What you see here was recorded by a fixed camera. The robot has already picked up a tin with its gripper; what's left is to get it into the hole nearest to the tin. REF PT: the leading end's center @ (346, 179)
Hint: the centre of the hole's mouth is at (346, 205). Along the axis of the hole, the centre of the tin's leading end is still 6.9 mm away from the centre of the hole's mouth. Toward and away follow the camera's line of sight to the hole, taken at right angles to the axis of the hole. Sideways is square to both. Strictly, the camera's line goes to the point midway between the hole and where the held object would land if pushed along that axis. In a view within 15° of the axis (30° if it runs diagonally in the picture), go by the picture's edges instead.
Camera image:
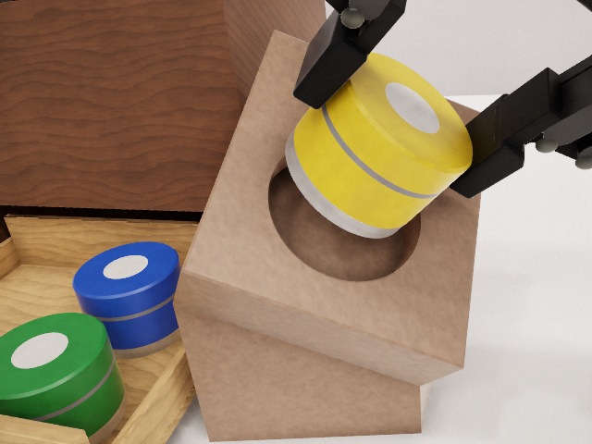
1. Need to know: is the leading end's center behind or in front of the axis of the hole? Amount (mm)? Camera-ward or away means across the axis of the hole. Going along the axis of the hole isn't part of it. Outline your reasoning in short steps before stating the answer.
Leading end at (346, 179), hole at (346, 205)
Gap along the axis ≈ 6.9 mm
Pushed straight in, it lands at (337, 192)
Its miss has a component of 5.5 px away from the viewer
Scale that way ≈ 3.03 px/mm
Offset = 5.5 / 3.03 = 1.8 mm
So: Behind, 1.8 mm
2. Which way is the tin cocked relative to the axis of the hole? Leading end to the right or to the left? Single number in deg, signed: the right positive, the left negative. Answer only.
-7
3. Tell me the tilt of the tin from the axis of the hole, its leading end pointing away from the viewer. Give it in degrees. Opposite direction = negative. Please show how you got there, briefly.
If it were straight, the tin would be seen about 37° from end-on
It's seen about 57° from end-on
Its tail end leans 57 - 37 = 20° away from the viewer, so its leading end points toward the viewer
So: -20
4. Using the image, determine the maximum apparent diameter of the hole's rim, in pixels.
162 px
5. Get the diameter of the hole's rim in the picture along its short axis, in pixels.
133 px
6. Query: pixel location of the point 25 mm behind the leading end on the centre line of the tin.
(407, 113)
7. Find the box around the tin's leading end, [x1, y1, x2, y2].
[285, 126, 403, 239]
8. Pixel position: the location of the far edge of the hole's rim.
(382, 154)
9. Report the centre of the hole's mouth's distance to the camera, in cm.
15.6 cm
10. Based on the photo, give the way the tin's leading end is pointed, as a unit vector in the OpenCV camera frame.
[-0.52, 0.57, 0.63]
